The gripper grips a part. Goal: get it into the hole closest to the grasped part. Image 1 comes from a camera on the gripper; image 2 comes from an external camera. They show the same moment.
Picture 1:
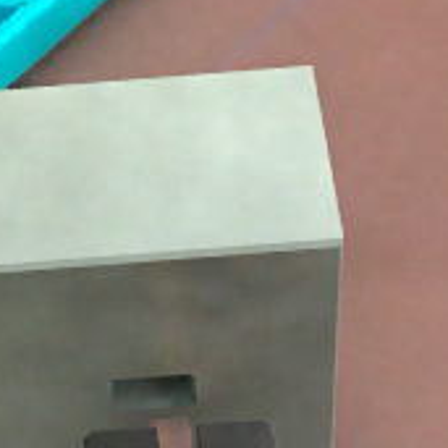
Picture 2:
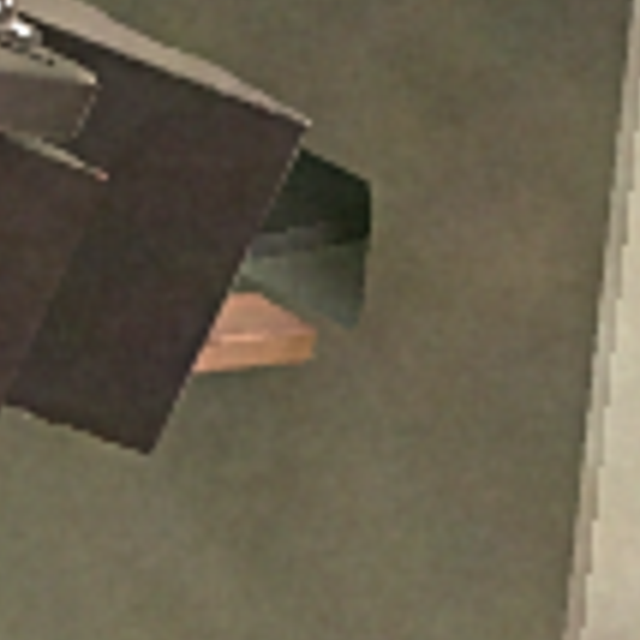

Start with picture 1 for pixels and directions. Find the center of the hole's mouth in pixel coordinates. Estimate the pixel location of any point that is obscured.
x=152, y=393

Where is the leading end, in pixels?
x=169, y=421

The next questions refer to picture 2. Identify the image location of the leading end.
x=285, y=326

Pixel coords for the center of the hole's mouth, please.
x=297, y=223

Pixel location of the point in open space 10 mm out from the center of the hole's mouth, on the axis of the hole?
x=105, y=257

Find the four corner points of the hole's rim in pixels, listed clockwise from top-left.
x=235, y=112, x=374, y=184, x=359, y=334, x=221, y=261

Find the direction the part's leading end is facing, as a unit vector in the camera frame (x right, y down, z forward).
[0.77, -0.09, 0.63]

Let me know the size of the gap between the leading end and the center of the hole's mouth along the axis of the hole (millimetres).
1.4 mm

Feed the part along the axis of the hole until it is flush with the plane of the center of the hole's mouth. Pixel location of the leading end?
x=311, y=321

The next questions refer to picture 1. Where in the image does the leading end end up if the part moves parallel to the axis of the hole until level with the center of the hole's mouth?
x=168, y=410
